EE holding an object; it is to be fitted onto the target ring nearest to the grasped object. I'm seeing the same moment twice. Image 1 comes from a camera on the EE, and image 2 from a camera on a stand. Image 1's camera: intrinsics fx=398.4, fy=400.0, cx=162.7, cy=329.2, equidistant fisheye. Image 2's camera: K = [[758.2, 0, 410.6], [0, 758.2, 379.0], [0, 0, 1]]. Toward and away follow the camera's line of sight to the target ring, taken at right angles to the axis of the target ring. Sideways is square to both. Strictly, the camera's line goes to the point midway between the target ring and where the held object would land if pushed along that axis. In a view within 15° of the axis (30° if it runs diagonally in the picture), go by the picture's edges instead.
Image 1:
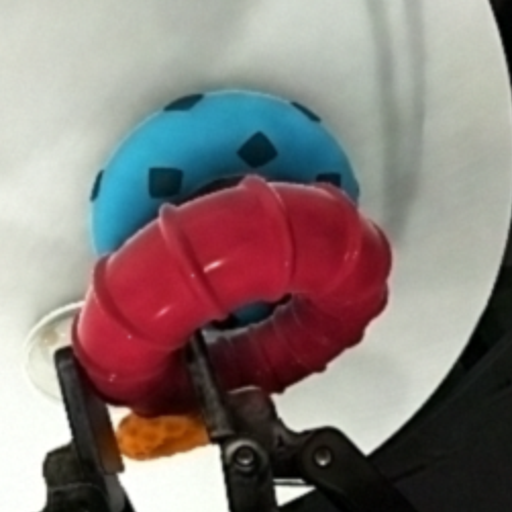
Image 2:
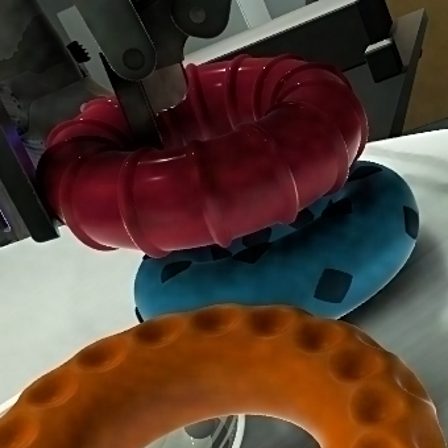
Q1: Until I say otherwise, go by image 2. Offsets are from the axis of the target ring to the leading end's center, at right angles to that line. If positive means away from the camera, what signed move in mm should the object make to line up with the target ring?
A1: +2.8 mm

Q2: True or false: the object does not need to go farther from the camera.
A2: False

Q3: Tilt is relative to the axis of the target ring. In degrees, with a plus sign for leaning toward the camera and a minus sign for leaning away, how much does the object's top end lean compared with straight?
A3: +10°

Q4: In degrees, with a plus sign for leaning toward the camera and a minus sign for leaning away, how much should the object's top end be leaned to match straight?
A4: -10°

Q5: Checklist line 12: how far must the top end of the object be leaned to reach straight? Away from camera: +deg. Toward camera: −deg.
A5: 10°

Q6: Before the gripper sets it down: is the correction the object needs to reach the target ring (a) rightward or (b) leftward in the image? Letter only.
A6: a

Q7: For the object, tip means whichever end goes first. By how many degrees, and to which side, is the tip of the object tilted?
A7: 7° to the left

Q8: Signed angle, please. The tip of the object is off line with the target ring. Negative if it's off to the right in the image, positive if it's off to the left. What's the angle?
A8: 7°
